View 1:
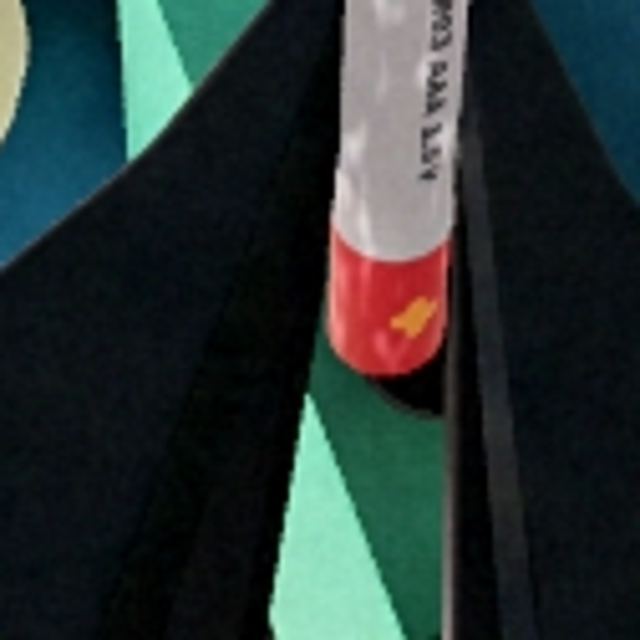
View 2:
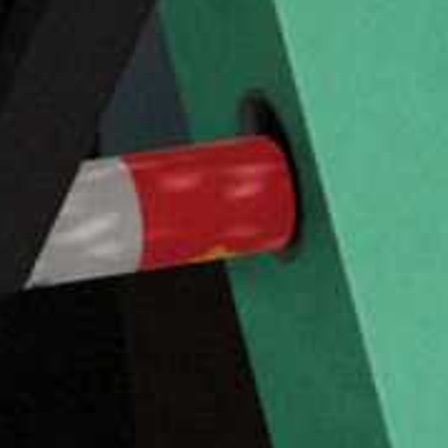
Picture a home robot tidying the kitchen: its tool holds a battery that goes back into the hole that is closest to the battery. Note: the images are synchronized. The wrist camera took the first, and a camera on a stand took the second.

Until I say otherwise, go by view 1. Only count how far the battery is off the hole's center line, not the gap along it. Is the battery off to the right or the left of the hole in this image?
The left
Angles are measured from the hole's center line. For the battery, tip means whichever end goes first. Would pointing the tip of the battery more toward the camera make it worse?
No
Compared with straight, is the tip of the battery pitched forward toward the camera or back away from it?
The tip is pitched back away from the camera.
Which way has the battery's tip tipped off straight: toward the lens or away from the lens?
Away from the lens, by 3.3°.
